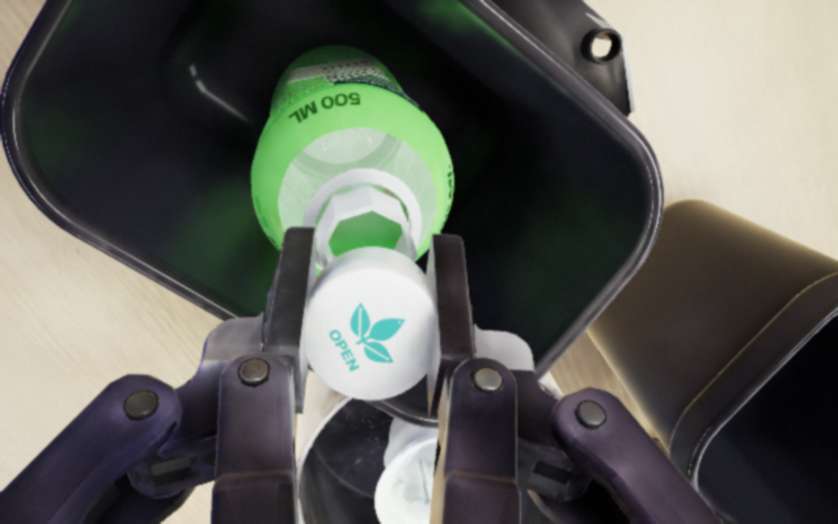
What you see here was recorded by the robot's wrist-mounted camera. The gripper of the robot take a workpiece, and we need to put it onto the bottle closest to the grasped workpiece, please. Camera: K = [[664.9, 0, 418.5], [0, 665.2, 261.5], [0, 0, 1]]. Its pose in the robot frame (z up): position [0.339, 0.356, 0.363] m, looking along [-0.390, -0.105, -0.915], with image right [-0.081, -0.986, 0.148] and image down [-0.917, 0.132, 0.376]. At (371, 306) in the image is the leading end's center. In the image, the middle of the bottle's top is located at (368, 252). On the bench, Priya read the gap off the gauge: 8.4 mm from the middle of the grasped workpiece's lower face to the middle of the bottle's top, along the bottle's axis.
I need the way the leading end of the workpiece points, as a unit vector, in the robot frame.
[-0.16, -0.06, -0.98]
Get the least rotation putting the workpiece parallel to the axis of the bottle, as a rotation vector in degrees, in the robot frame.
[4, -9, 0]
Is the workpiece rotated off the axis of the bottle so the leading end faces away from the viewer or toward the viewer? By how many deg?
away, 10°
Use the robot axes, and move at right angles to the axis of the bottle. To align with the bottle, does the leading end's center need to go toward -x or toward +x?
+x
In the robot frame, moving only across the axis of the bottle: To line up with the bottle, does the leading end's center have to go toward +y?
no
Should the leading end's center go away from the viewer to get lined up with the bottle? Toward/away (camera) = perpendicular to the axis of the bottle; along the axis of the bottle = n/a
no
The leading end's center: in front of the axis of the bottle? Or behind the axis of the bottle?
behind
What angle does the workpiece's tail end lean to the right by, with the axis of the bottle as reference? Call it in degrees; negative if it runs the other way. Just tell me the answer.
-3
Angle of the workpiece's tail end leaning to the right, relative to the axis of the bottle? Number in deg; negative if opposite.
-3
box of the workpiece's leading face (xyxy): [309, 246, 432, 364]
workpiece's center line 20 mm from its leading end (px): (371, 335)
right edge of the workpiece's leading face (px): (432, 295)
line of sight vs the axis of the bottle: 22°
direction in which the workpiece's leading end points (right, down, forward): [-0.07, -0.23, 0.97]
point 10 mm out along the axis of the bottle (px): (371, 268)
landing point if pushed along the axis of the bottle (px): (368, 292)
